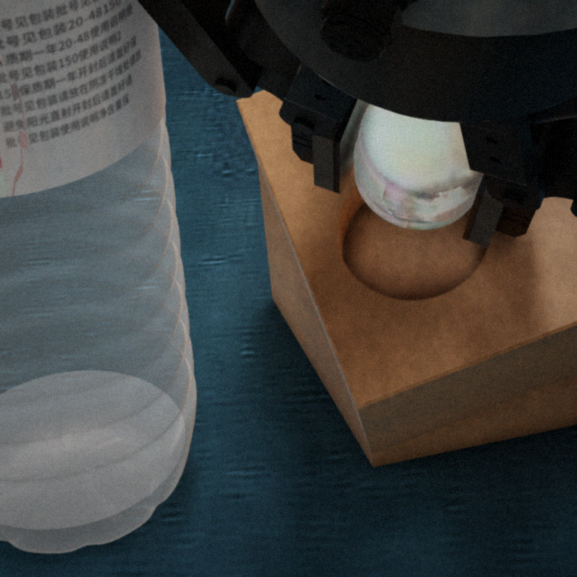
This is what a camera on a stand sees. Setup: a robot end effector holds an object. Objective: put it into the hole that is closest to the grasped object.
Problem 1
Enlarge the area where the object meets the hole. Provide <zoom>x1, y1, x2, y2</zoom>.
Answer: <zoom>217, 0, 577, 360</zoom>
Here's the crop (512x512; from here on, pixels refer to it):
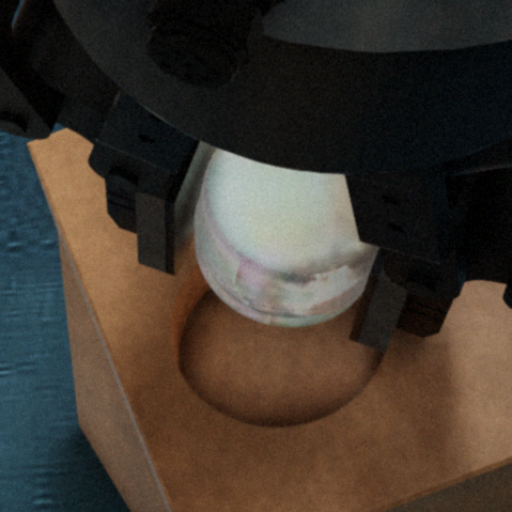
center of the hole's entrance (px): (278, 325)
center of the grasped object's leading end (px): (285, 243)
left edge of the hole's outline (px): (169, 344)
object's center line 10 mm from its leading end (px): (292, 216)
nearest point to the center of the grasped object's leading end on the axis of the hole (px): (272, 290)
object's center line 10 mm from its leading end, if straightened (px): (280, 215)
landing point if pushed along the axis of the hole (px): (291, 280)
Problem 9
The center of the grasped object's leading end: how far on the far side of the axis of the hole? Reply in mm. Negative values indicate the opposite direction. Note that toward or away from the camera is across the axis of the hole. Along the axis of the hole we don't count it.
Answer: +8.2
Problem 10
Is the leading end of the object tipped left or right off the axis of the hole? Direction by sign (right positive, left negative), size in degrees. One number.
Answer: -11
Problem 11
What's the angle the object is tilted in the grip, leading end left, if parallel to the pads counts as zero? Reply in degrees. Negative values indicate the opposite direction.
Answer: +1
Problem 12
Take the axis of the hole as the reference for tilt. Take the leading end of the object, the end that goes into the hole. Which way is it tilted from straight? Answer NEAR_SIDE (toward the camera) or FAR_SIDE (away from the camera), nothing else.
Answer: FAR_SIDE
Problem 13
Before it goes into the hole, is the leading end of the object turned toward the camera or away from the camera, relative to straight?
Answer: away
